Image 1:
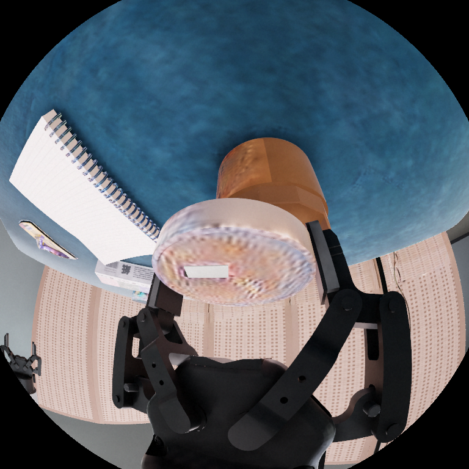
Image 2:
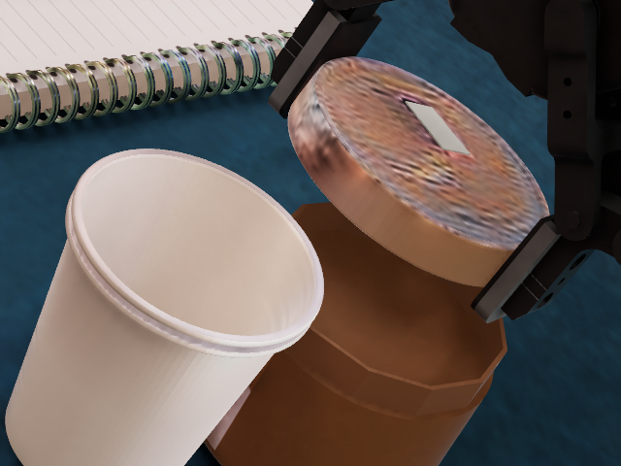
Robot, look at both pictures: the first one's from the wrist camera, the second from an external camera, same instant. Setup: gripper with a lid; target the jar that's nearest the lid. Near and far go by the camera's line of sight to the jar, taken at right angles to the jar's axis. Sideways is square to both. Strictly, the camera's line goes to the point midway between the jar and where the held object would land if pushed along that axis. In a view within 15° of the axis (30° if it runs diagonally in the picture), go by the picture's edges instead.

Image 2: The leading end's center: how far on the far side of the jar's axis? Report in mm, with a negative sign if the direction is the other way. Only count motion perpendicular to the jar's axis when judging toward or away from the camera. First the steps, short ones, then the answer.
Image 2: leading end at (406, 187), jar at (391, 291)
Image 1: leading end at (234, 258), jar at (274, 239)
Let g be the gap along the axis, d the offset away from image 2's camera, and s the offset to the right in image 2
s ≈ -12.3 mm
In image 2 it looks 28.5 mm out along the axis: 0.82 g + 0.58 d + 0.01 s = 28.5
In image 1 it looks 7.9 mm out along the axis: 0.88 g - 0.42 d - 0.22 s = 7.9
Solving: g = 17.6 mm, d = 24.5 mm
Answer: 24.5

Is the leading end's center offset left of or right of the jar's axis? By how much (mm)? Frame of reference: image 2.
Left, 12.3 mm

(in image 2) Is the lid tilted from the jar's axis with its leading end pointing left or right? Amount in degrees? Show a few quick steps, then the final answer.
Leading end at (406, 187)
10 mm back along its center line: (425, 162)
If it were straight, that would be at (421, 163)
The difference has a component of 3.1 px right
At about 3.42 px/mm, that's 3.1 / 3.42 = 0.9 mm
Its tail end leans asin(0.9 / 10) = 5° that way, so its leading end points left
Answer: Left, 5°

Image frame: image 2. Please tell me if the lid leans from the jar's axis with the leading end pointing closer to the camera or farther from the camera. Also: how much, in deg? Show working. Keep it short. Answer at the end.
If it were straight, the lid would be seen about 57° from end-on
It's seen about 65° from end-on
Its tail end leans 65 - 57 = 8° farther from the camera, so its leading end points closer to the camera
Answer: Closer, 8°

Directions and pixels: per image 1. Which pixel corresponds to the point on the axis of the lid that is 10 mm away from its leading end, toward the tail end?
(233, 274)

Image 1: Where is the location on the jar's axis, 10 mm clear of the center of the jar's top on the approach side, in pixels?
(275, 253)

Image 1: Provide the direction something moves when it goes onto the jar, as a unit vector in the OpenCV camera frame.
[0.01, -0.86, 0.51]

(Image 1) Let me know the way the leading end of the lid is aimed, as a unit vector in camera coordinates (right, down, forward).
[0.04, -0.76, 0.64]

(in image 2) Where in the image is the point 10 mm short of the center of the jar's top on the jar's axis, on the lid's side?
(406, 267)

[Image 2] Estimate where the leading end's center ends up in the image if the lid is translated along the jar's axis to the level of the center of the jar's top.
(381, 229)

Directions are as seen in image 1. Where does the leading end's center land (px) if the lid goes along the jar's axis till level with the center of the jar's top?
(234, 230)
